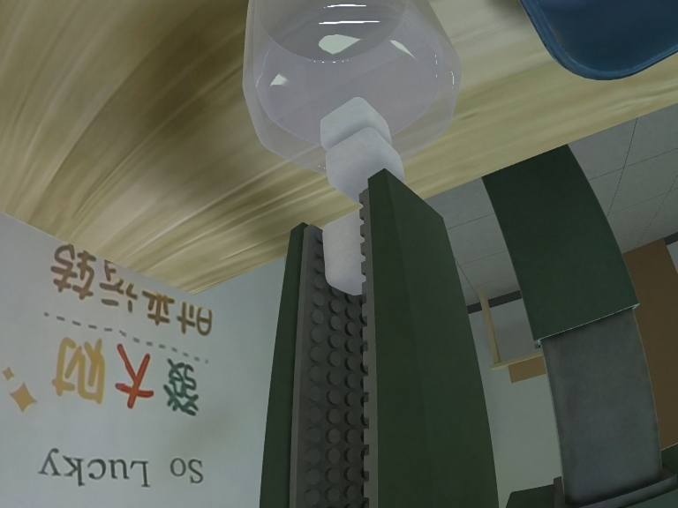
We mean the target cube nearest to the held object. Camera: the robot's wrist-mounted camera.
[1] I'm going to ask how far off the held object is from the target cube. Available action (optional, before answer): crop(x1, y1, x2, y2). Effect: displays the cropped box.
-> crop(270, 100, 440, 270)
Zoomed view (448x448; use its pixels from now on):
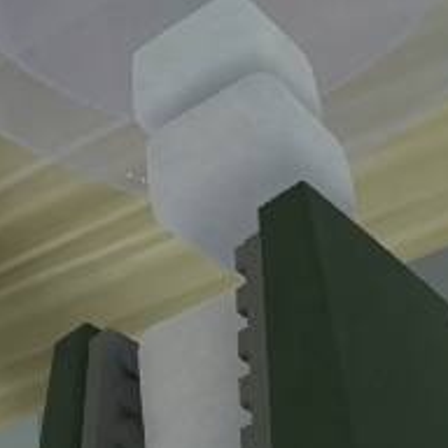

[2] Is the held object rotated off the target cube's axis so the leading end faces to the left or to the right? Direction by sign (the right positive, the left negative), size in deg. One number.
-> 0.6

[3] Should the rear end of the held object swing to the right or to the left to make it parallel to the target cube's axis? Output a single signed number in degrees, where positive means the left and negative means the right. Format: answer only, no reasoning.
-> -0.6

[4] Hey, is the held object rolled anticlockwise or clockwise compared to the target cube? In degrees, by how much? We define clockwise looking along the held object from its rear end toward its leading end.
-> Clockwise, 1.0°

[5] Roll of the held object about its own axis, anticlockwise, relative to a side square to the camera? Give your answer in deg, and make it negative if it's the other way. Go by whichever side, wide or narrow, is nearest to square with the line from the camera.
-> 29.3
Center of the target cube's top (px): (260, 227)
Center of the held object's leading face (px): (237, 319)
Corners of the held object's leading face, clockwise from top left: (129, 325), (275, 256), (343, 314), (206, 372)
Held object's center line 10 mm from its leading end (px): (251, 417)
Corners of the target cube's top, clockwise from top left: (151, 226), (283, 153), (362, 230), (240, 289)
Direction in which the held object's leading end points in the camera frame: [-0.08, -0.89, 0.45]

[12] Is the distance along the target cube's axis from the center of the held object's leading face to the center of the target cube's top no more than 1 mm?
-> No
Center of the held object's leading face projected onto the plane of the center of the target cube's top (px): (224, 233)
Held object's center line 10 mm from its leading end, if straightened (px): (252, 417)
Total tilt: 0.6°
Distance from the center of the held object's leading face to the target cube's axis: 3.5 mm
